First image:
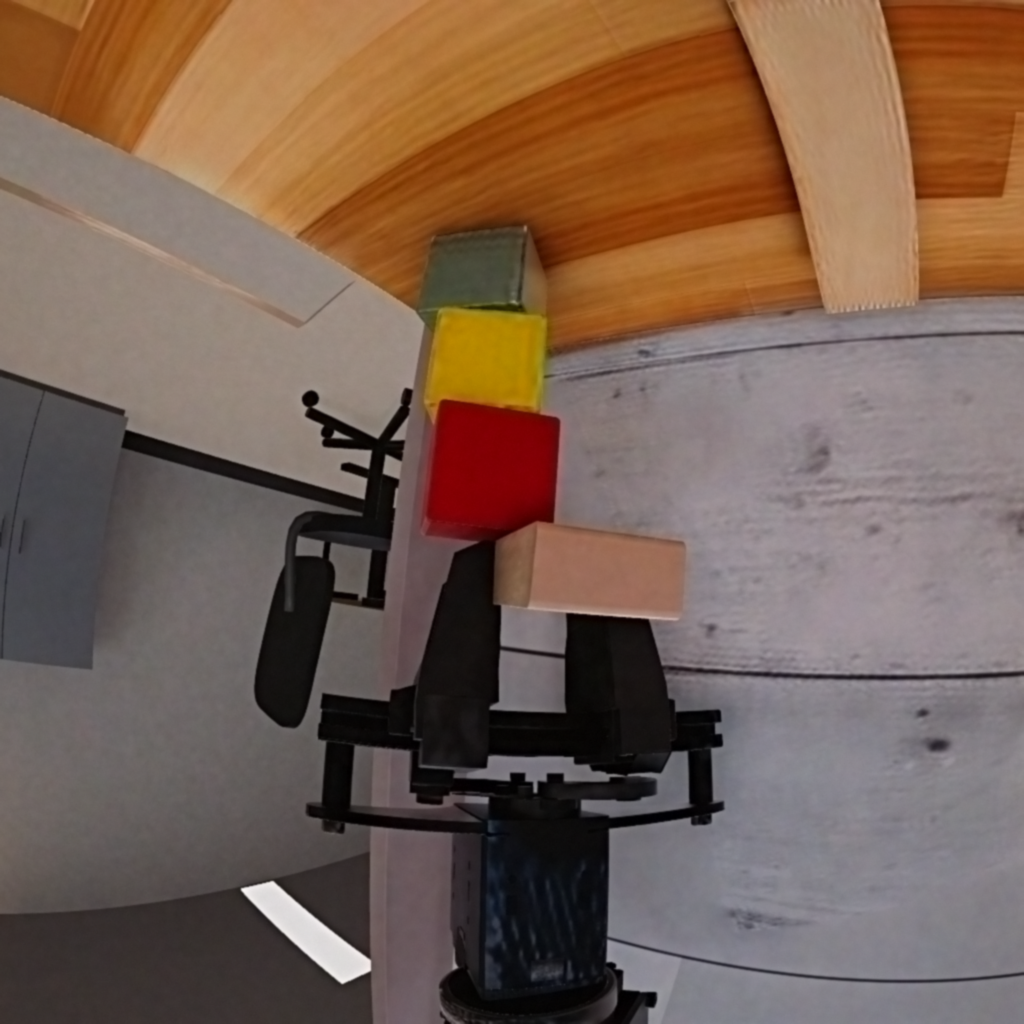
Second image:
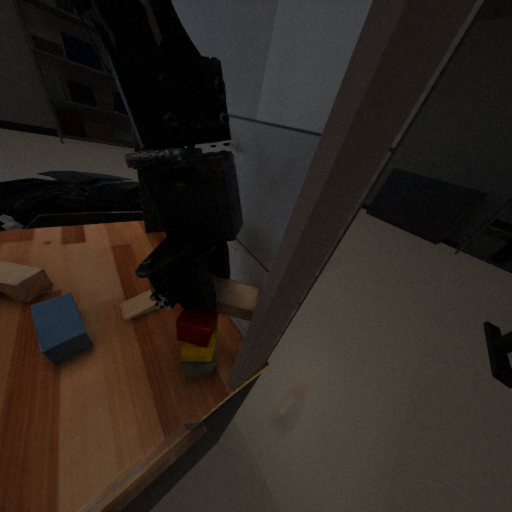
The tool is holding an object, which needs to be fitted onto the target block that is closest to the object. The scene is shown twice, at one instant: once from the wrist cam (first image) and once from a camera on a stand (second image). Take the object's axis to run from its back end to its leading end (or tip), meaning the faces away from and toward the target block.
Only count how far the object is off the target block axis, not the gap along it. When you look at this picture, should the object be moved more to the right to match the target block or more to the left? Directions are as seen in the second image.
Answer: left
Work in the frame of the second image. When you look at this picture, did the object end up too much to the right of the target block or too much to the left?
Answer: right
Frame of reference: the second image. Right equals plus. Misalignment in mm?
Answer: 5.0 mm
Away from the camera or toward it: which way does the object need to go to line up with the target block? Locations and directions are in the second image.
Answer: toward
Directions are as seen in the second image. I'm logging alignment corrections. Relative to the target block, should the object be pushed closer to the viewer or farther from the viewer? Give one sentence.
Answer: It should be pushed closer to the viewer.
